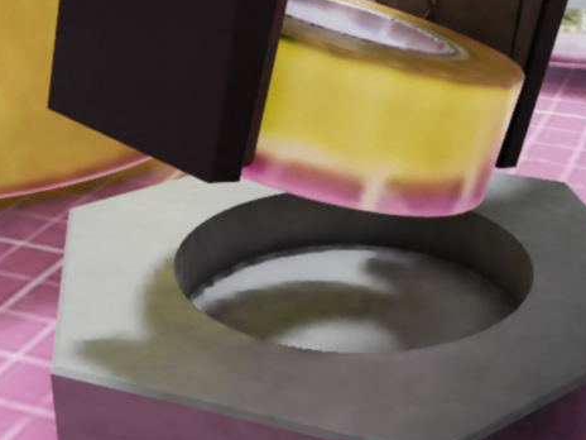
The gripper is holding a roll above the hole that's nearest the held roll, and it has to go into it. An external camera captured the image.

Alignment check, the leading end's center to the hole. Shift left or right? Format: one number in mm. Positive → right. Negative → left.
6

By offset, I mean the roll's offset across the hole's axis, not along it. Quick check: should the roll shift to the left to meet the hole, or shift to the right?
It should shift to the right.

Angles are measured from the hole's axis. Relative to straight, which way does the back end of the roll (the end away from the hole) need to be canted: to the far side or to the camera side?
Camera side

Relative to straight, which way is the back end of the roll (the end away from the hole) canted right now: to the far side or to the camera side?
Far side

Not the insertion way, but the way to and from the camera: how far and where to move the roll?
5 mm farther from the camera

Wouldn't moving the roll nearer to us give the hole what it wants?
No

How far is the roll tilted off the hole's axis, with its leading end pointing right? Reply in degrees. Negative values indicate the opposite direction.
-15

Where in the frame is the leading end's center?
(306, 142)

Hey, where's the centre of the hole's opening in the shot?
(353, 258)

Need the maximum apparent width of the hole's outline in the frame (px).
358 px

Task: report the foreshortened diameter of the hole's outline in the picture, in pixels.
164 px

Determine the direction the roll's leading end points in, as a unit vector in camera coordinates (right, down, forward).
[-0.28, 0.91, 0.31]

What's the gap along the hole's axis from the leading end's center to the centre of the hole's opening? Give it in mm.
18 mm

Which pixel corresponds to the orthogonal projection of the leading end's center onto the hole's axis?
(357, 130)

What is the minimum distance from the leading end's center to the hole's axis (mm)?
8 mm
